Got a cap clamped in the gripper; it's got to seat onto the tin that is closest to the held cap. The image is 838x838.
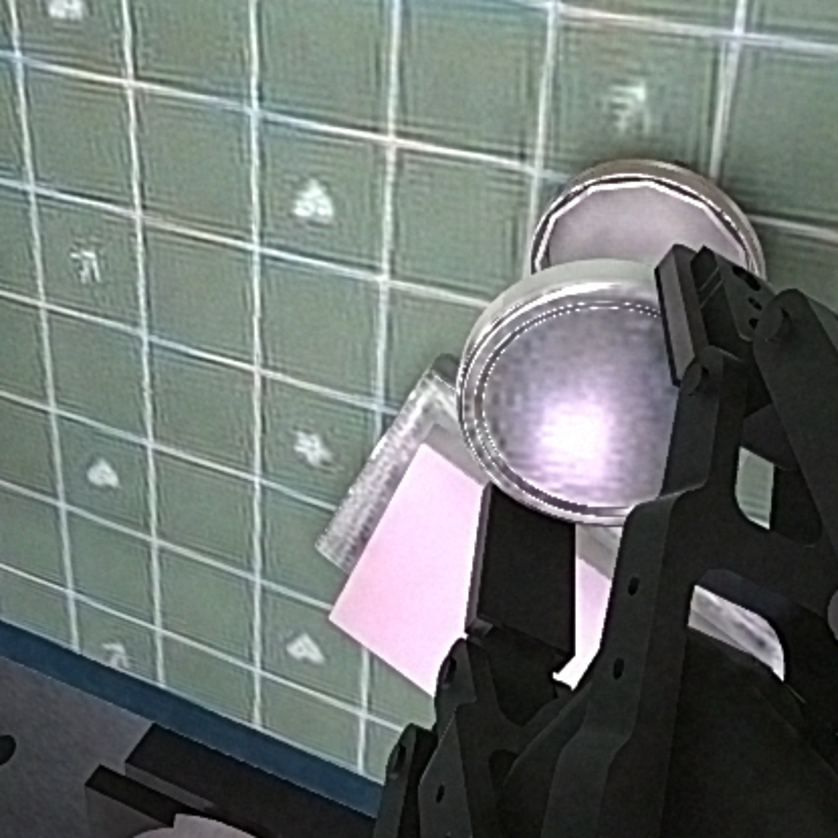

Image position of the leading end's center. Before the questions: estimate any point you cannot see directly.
(606, 385)
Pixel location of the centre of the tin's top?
(639, 283)
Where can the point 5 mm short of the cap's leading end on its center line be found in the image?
(606, 401)
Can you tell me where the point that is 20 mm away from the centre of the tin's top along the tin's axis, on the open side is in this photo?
(625, 323)
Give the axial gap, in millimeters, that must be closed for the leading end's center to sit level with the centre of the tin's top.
39.5 mm
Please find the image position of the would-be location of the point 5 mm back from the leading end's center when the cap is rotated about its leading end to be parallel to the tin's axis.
(601, 399)
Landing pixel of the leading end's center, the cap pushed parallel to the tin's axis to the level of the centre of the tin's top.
(637, 296)
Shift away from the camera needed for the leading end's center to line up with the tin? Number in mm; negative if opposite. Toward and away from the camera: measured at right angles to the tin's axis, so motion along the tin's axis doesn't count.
-4.0
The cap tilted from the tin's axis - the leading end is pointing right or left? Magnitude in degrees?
Left, 14°
